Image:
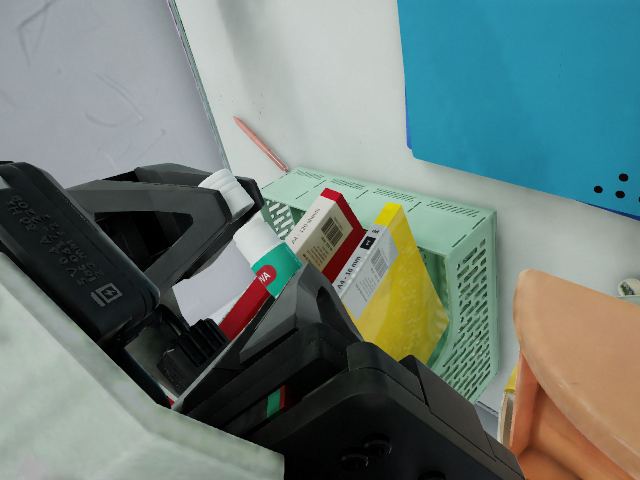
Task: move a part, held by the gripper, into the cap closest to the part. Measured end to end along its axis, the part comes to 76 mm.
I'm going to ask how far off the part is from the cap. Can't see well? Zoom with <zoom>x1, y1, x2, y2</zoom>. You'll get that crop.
<zoom>190, 170, 320, 300</zoom>
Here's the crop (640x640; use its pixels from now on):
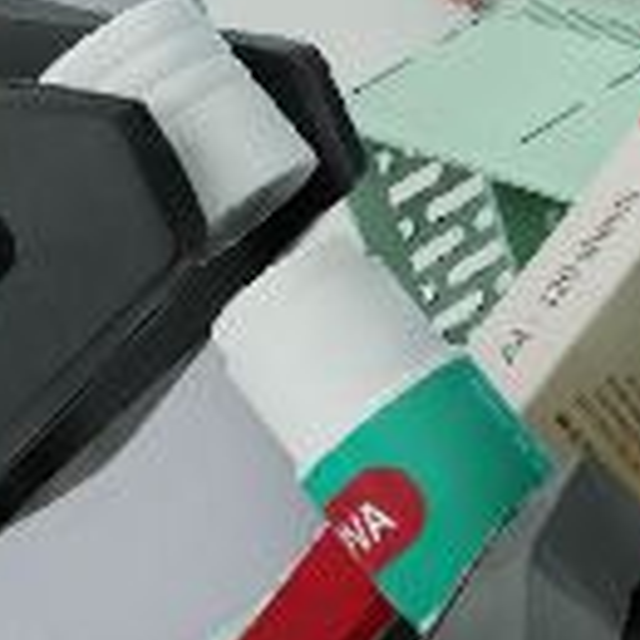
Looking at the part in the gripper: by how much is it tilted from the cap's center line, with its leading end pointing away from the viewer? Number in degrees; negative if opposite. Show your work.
If it were straight, the part would be seen about 83° from end-on
It's seen about 79° from end-on
Its tail end leans 83 - 79 = 4° toward the viewer, so its leading end points away from the viewer
Answer: +4
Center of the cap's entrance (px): [234, 223]
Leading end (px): [277, 281]
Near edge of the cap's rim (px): [225, 211]
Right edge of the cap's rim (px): [310, 166]
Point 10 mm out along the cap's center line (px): [300, 307]
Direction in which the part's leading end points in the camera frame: [-0.62, -0.78, 0.07]
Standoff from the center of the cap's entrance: 7.3 mm
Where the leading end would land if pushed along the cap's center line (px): [227, 219]
